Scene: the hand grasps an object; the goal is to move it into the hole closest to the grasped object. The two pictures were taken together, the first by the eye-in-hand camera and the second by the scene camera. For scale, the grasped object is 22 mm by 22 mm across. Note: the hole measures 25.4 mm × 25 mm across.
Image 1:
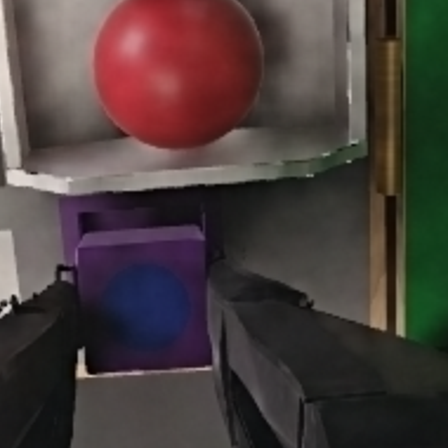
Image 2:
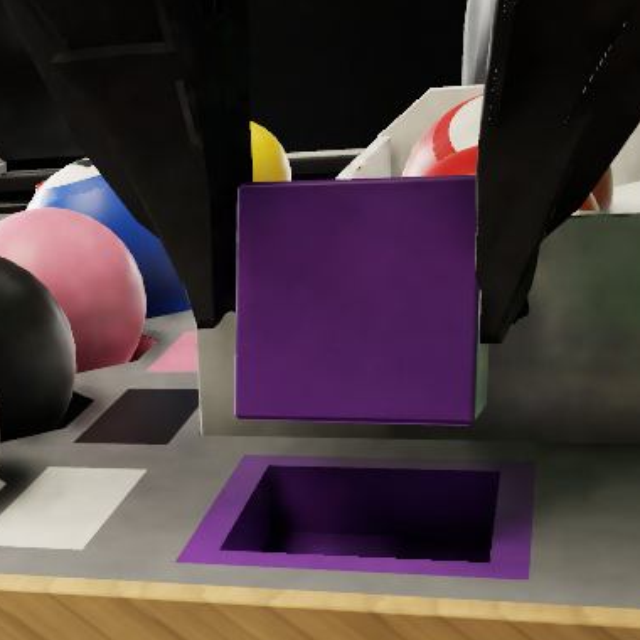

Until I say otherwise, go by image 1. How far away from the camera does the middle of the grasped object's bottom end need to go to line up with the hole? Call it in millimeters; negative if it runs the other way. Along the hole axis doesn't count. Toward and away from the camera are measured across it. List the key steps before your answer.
Image 1: leading end at (145, 285), hole at (144, 267)
Image 2: leading end at (365, 414), hole at (366, 508)
Let g be the gap along the axis, d the offset away from image 1's camera, and s the offset to the right in image 1
s ≈ 0.1 mm
In image 1 it looks 3.5 mm out along the axis: 0.37 g + 0.93 d = 3.5
In image 2 it looks 9.3 mm out along the axis: 0.93 g - 0.35 d - 0.06 s = 9.3
Solving: g = 9.9 mm, d = -0.2 mm
Final answer: +0.2
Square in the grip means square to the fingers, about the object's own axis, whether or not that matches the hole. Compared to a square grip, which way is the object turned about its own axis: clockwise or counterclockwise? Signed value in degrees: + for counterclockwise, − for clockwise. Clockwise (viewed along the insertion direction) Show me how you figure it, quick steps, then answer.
Across its leading end, its midline runs from (87, 289) to (202, 281)
Square in the fingers, that would run from (87, 288) to (202, 282)
So it's rolled about 1° counterclockwise
Final answer: +1
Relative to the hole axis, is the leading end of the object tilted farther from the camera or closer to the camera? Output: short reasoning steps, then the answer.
If it were straight, the object would be seen about 23° from end-on
It's seen about 10° from end-on
Its tail end leans 23 - 10 = 13° closer to the camera, so its leading end points farther from the camera
Final answer: Farther
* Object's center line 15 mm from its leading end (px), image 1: (145, 299)
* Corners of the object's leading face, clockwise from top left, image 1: (83, 232), (198, 224), (206, 338), (92, 345)
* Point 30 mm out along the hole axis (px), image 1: (146, 332)
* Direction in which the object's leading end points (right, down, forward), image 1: [0.06, -0.07, 1.00]
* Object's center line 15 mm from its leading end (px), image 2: (370, 261)
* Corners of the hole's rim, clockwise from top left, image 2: (268, 464), (503, 472), (487, 563), (214, 549)
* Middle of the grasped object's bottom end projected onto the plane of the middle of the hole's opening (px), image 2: (366, 508)
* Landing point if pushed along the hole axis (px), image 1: (144, 266)
